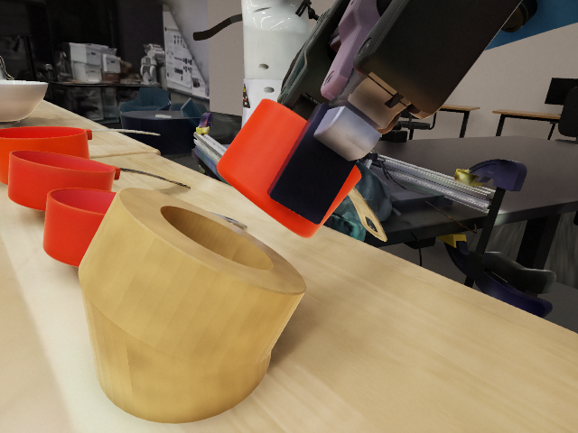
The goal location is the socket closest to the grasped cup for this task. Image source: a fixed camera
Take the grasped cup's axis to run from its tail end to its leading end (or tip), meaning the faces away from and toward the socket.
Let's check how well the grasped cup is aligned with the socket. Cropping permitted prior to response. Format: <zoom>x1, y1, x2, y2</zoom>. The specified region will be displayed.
<zoom>60, 110, 320, 370</zoom>
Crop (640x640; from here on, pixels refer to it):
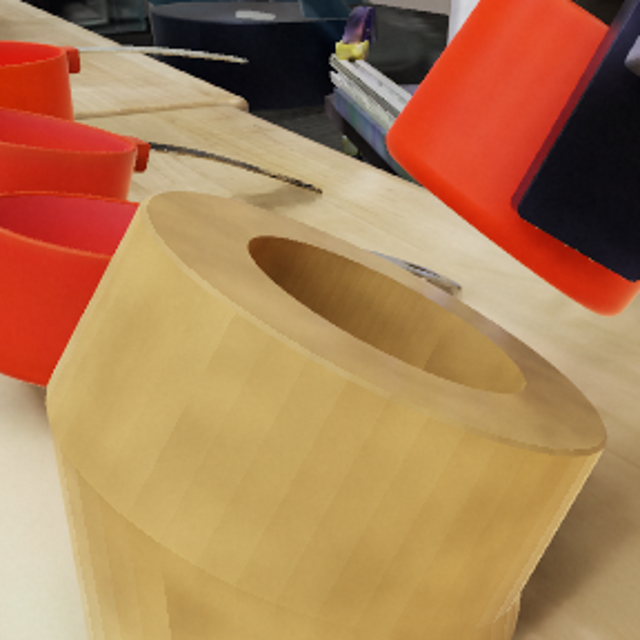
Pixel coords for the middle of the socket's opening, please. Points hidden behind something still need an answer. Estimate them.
[392, 311]
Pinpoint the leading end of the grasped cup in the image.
[496, 235]
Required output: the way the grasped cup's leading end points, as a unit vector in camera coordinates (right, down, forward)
[-0.61, 0.79, 0.03]
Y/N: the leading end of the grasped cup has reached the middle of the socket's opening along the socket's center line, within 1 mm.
no
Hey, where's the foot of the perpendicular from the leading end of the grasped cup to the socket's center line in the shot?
[448, 209]
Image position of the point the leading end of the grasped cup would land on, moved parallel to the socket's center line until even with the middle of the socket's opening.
[441, 334]
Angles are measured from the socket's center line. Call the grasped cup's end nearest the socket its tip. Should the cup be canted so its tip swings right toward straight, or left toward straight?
Right
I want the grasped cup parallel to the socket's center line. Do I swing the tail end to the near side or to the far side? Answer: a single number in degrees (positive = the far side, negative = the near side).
-2
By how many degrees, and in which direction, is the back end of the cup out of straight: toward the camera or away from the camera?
2°, away from the camera
